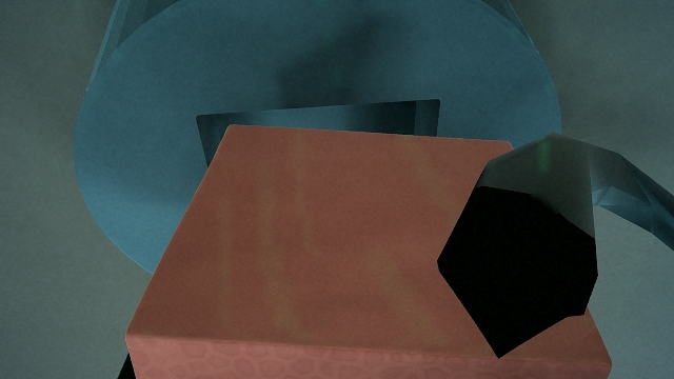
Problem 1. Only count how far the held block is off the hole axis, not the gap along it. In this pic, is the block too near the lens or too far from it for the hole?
Too near

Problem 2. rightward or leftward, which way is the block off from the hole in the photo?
rightward

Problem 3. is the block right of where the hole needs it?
yes

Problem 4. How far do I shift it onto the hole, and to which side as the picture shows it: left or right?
8 mm to the left

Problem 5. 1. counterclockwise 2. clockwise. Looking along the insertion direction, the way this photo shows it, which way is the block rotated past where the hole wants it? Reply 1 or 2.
2

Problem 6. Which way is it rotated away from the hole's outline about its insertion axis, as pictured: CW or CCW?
CW

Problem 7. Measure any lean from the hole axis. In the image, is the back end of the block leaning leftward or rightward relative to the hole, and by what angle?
Leftward, 7°

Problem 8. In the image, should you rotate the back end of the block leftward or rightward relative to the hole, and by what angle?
Rightward, 7°

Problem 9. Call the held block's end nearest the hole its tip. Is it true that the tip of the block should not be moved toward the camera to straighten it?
No

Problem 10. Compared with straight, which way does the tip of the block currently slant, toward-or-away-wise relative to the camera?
Away from the camera
